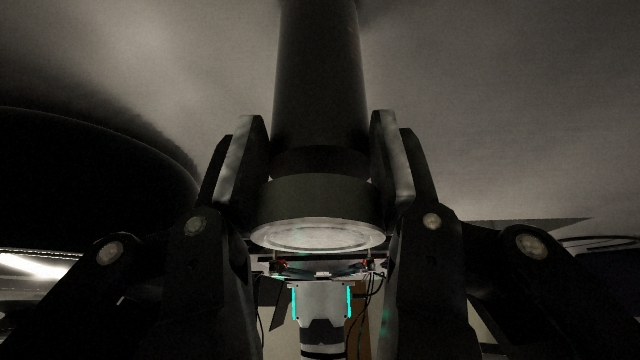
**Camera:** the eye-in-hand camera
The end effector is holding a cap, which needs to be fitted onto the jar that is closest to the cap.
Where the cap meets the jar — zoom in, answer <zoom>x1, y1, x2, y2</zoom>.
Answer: <zoom>210, 60, 490, 340</zoom>
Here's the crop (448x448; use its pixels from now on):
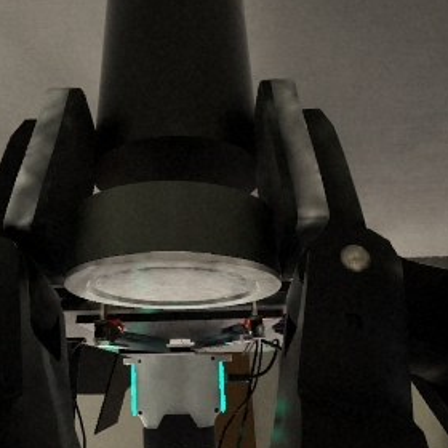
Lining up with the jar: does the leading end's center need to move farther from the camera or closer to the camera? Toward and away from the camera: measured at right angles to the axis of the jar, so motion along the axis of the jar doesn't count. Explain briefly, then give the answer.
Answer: Leading end at (173, 226), jar at (177, 181)
Gap along the axis ≈ 14.8 mm
Pushed straight on, it lands at (172, 162)
Its miss has a component of 19.2 px closer to the camera
Scale that way ≈ 2.02 px/mm
Offset = 19.2 / 2.02 = 9.5 mm
Answer: farther
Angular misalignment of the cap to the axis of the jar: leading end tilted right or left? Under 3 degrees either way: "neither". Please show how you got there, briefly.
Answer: Leading end at (173, 226)
10 mm back along its center line: (172, 275)
If it were straight, that would be at (173, 275)
The difference has a component of 0.6 px left
At about 5.2 px/mm, that's 0.6 / 5.2 = 0.1 mm
Its tail end leans asin(0.1 / 10) = 1° that way, so its leading end points right
Answer: neither
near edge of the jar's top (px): (177, 135)
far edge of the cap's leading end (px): (173, 256)
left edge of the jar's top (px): (92, 182)
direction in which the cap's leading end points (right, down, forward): [0.00, -0.90, 0.44]
